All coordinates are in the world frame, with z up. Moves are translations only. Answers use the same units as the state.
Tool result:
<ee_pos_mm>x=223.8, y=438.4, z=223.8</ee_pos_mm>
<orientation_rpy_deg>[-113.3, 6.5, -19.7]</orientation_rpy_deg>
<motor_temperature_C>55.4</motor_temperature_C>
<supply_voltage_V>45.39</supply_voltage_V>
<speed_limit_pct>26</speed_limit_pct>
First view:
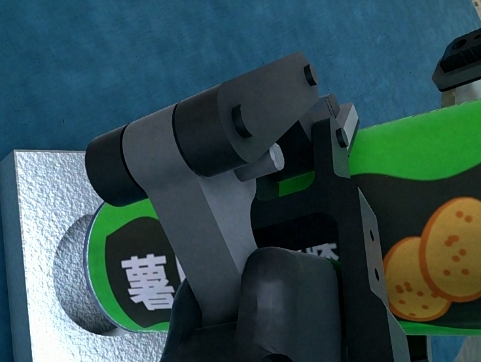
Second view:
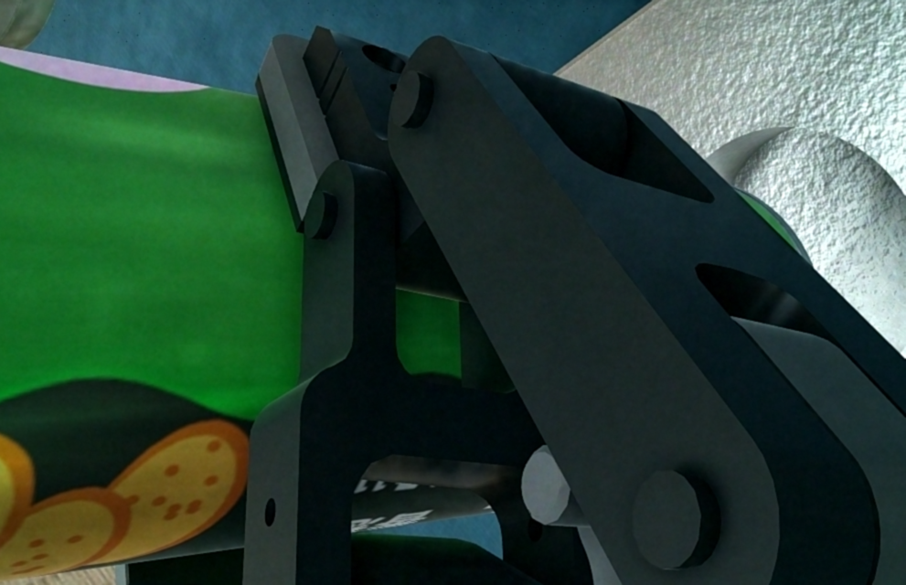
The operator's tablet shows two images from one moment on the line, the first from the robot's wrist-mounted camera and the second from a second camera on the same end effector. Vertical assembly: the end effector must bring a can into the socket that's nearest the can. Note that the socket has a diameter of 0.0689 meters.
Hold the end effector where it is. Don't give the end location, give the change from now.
x=0.0, y=0.0, z=0.0
